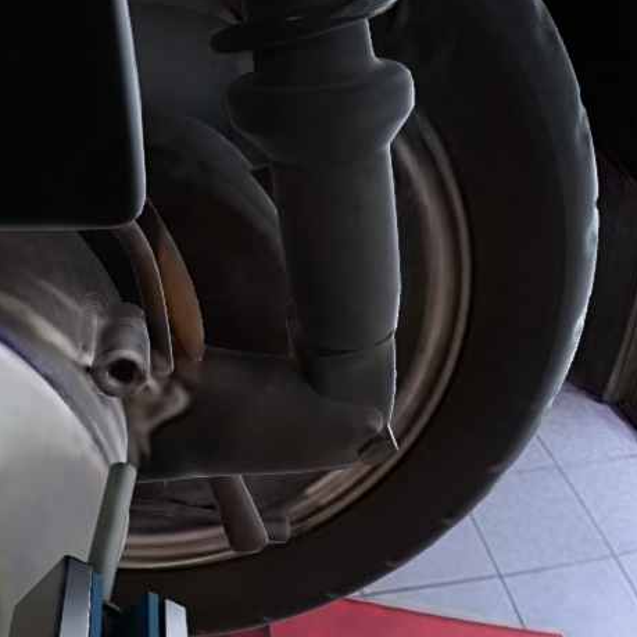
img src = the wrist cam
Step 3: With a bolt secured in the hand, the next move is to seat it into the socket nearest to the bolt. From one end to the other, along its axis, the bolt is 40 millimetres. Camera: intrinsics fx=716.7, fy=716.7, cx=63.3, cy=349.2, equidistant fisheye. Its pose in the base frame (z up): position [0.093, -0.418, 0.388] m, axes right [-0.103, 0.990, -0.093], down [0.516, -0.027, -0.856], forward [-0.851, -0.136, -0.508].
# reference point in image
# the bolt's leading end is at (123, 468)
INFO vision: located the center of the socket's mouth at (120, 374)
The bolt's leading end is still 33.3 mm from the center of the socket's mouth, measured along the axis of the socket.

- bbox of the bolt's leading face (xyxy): [109, 460, 137, 476]
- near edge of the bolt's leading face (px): (123, 460)
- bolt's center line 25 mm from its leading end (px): (100, 568)
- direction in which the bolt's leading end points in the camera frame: [0.22, -0.69, 0.69]
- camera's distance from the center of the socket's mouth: 18.1 cm
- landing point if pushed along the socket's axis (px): (128, 383)
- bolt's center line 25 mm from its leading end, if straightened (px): (118, 553)

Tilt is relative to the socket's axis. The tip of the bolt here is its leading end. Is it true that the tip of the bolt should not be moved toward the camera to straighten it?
Yes

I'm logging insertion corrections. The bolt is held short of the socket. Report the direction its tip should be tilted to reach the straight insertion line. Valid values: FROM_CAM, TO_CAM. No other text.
FROM_CAM

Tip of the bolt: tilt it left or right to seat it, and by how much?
Left by 7°

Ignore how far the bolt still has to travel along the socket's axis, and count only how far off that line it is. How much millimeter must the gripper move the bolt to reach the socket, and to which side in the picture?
2.2 mm to the left

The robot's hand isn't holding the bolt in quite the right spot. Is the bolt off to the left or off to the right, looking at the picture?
It's off to the right.

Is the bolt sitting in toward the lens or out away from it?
out

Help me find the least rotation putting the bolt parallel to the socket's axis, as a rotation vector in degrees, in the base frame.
[0, -13, 9]

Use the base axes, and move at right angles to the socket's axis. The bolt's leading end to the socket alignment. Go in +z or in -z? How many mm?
+z, 2.7 mm

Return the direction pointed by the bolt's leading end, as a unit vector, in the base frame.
[-0.96, 0.15, 0.22]
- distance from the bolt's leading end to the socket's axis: 3.3 mm
